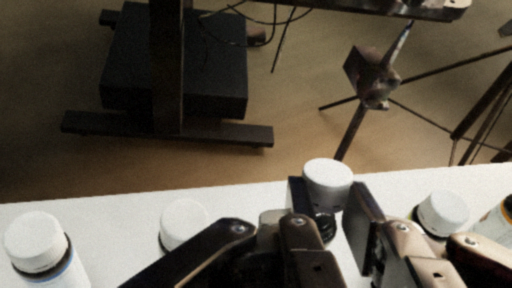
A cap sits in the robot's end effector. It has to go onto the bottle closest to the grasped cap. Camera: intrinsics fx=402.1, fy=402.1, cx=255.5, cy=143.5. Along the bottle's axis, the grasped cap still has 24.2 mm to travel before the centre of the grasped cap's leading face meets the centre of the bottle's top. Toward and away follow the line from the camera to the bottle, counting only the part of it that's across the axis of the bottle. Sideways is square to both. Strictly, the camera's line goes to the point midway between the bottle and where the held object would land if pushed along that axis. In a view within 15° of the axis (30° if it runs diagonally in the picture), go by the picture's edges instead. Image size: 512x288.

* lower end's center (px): (322, 197)
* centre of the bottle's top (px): (319, 214)
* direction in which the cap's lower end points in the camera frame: [-0.07, 0.85, 0.52]
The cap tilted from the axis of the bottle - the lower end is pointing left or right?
right
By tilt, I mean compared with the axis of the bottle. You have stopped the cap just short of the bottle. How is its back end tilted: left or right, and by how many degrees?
Left, 14°
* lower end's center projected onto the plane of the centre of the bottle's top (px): (308, 224)
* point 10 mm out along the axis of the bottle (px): (325, 204)
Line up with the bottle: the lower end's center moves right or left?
right
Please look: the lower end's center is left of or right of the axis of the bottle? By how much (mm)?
left, 2.4 mm
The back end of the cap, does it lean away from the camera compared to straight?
Yes
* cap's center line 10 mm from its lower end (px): (326, 178)
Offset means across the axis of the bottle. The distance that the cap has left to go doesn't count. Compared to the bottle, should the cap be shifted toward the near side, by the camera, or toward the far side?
Toward the far side, 7.6 mm.
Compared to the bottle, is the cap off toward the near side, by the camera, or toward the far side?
Toward the near side, 7.6 mm.
